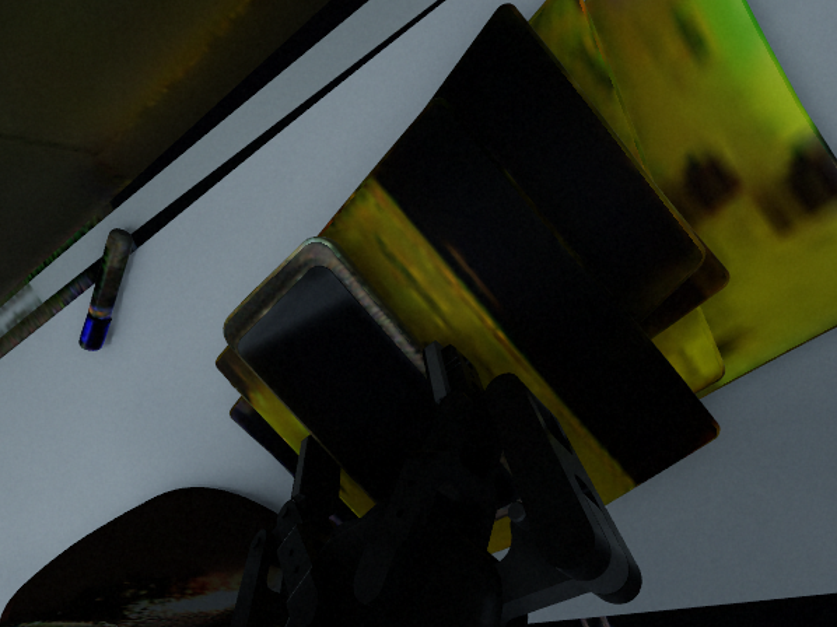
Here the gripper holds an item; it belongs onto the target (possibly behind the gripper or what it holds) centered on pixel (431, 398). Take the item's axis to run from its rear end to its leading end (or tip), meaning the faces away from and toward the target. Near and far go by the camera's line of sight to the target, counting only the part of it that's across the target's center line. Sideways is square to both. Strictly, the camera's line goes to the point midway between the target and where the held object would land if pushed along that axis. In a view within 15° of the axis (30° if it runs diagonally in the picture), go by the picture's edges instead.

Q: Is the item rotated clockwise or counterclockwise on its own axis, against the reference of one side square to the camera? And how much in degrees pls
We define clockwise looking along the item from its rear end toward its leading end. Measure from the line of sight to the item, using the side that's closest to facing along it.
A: 23.6° clockwise
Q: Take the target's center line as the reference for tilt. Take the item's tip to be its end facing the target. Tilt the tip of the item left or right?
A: Right
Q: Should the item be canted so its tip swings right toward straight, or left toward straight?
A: Right
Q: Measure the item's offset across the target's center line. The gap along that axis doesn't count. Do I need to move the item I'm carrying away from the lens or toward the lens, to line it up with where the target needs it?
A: I need to move it toward the lens.
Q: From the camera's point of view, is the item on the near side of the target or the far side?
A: The far side.
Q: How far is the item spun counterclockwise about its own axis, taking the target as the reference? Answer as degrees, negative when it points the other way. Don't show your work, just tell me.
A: -2.8
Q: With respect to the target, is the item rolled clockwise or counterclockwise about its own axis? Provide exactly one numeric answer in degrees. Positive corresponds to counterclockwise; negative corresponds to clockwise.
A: -2.8
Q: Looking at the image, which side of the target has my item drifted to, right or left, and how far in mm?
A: Left, 21 mm
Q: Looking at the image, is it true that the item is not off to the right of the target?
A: Yes
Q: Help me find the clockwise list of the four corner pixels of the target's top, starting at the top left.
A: (439, 87), (739, 447), (425, 591), (208, 363)
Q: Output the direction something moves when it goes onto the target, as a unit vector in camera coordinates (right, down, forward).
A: [0.28, -0.34, 0.90]
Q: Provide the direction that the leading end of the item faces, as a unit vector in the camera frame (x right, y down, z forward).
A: [0.23, -0.36, 0.90]
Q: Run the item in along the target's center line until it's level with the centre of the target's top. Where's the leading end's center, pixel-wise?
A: (383, 399)
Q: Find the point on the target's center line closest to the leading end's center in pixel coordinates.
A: (429, 403)
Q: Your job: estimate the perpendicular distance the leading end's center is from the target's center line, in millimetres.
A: 25
